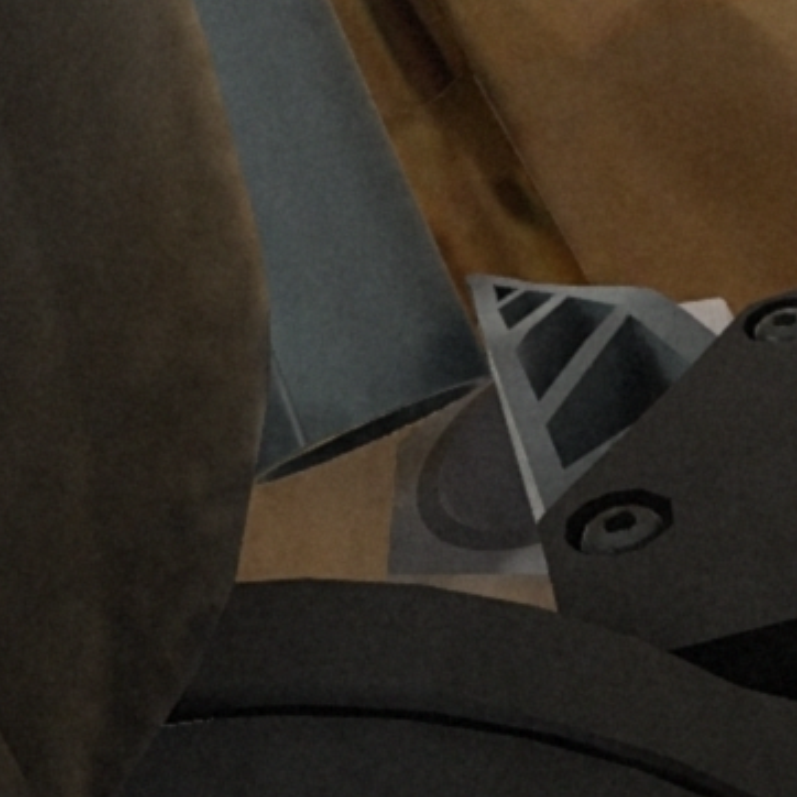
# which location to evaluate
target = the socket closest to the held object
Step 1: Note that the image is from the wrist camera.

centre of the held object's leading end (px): (370, 433)
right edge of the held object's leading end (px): (494, 376)
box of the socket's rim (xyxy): [438, 339, 692, 530]
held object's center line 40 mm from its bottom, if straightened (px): (175, 104)
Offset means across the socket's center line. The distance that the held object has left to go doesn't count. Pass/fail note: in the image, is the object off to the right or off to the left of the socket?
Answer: Off to the left
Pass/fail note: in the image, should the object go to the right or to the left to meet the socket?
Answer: To the right
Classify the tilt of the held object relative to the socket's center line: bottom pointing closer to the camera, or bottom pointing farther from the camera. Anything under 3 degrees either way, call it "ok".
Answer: closer
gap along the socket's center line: 11.6 mm
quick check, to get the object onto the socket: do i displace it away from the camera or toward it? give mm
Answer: away from the camera, 1.0 mm
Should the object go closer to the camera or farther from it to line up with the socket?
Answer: Farther
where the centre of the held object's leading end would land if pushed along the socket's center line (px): (422, 521)
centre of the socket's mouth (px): (562, 428)
